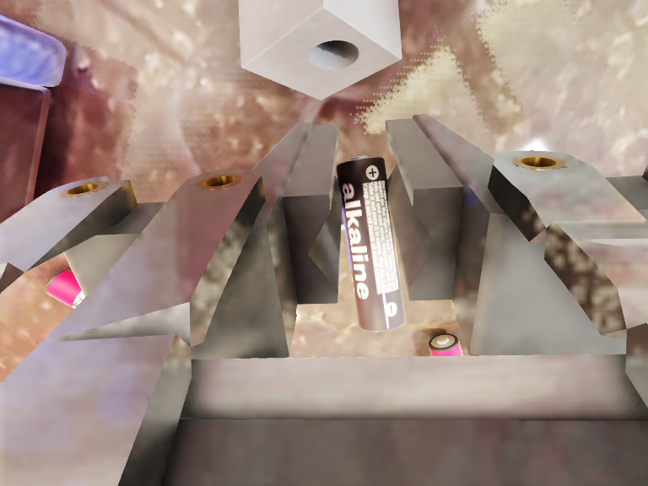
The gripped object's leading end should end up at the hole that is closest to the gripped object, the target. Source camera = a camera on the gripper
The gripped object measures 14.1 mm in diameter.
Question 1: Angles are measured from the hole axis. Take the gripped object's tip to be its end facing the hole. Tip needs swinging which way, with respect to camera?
Away from the camera.
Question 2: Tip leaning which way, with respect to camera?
Toward the camera.
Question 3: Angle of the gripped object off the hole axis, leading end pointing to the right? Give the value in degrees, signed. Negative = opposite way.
-4.7
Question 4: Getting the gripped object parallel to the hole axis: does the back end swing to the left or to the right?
Left
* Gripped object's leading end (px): (359, 157)
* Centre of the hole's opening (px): (334, 56)
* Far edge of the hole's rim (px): (335, 69)
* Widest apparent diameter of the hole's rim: 51 px
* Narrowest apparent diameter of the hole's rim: 29 px
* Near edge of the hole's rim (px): (332, 40)
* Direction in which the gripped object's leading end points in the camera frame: [-0.15, -0.98, -0.09]
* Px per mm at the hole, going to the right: 3.4
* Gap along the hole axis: 31 mm
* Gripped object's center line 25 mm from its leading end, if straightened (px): (364, 243)
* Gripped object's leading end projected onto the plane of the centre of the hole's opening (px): (352, 55)
